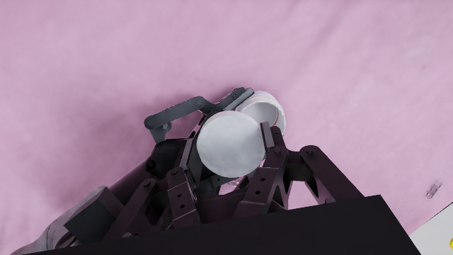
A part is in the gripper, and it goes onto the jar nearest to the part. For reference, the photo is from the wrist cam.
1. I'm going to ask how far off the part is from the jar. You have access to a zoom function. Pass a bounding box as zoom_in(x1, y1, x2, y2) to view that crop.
zoom_in(150, 60, 320, 230)
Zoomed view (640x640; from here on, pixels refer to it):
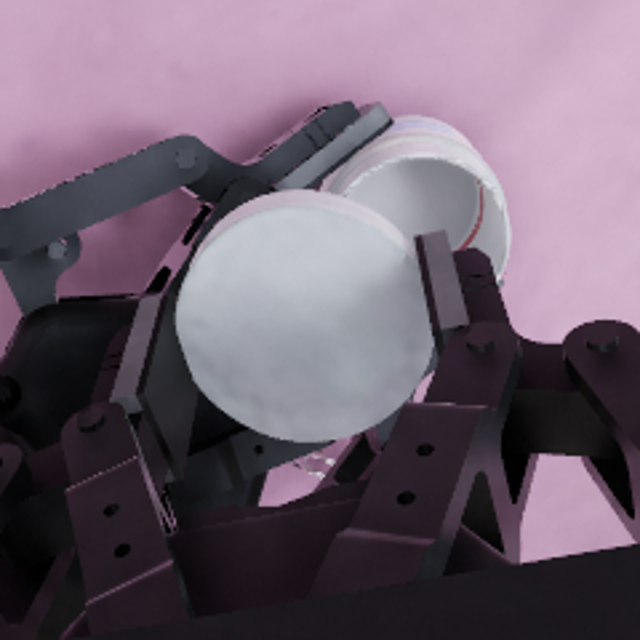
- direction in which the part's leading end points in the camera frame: [0.09, -0.35, 0.93]
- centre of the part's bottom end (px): (306, 305)
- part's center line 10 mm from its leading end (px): (303, 324)
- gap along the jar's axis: 27 mm

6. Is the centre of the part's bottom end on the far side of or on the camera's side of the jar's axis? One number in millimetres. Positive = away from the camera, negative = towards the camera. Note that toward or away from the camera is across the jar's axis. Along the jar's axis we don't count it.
3

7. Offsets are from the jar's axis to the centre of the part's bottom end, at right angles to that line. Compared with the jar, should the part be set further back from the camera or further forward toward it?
Further forward

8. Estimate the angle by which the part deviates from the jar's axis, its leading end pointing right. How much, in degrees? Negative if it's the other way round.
3
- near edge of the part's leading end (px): (288, 188)
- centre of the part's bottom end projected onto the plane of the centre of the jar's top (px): (308, 268)
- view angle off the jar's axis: 17°
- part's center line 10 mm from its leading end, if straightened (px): (305, 321)
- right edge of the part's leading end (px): (430, 293)
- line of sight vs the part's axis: 24°

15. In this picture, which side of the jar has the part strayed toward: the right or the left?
It has strayed toward the left.

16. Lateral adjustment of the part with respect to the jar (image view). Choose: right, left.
Right
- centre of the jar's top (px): (416, 243)
